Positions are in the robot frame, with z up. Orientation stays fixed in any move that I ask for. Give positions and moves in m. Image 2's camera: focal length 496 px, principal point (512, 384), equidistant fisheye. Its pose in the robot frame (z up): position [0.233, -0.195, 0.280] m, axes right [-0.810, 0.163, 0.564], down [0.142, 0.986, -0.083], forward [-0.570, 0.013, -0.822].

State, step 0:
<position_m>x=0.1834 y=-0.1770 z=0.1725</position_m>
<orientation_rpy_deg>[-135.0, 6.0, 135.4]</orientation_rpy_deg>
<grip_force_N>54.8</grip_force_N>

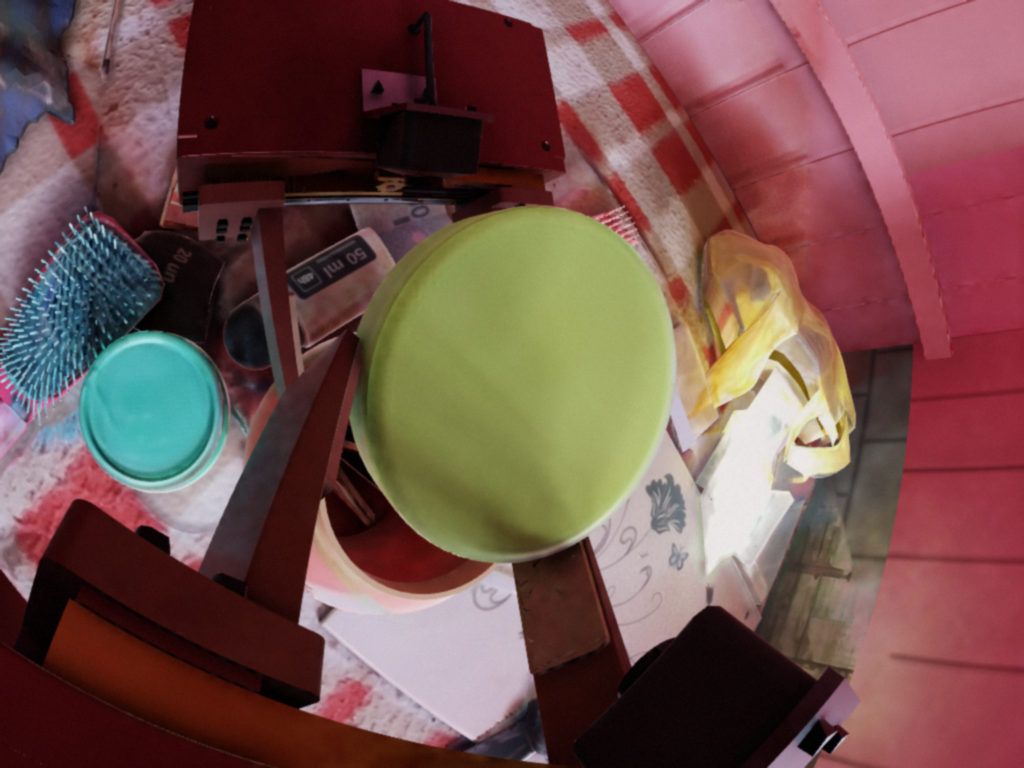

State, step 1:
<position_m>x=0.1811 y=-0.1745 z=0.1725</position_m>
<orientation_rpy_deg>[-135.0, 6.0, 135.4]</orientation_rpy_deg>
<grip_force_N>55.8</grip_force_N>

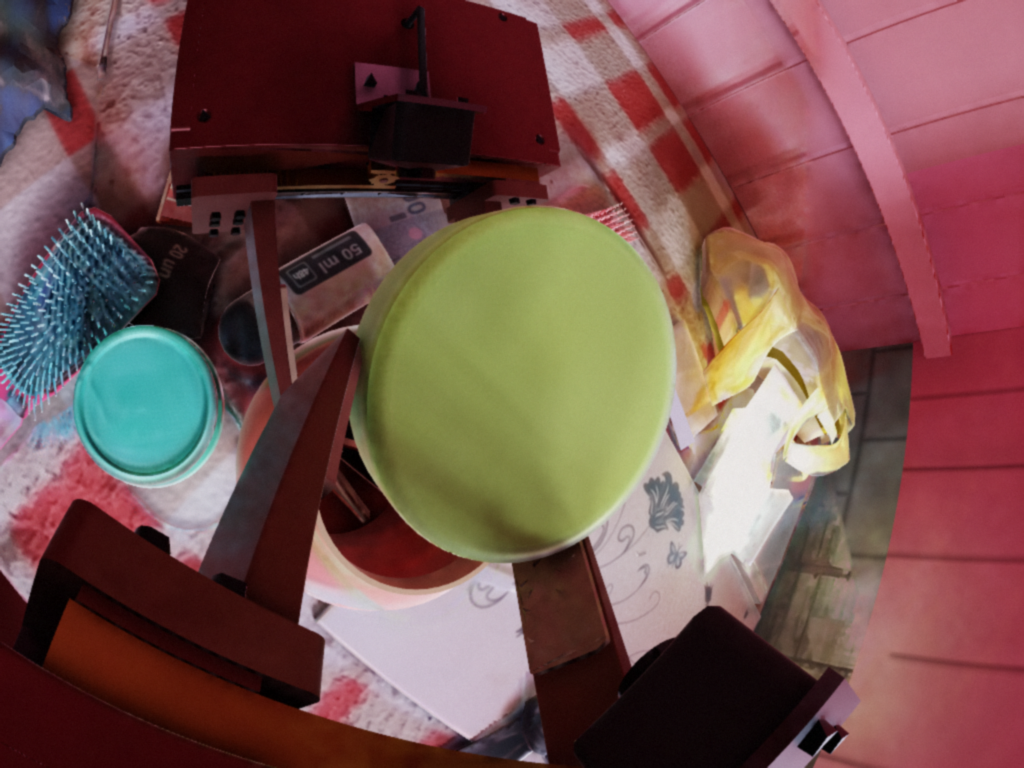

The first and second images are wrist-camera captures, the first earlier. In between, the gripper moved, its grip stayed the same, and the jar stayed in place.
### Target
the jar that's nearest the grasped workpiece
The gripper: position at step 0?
x=0.1834 y=-0.1770 z=0.1725
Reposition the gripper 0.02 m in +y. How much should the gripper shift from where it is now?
x=0.0000 y=0.0200 z=0.0000
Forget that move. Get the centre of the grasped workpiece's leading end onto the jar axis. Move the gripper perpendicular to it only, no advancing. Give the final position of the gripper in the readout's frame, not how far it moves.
x=0.1892 y=-0.1479 z=0.1725
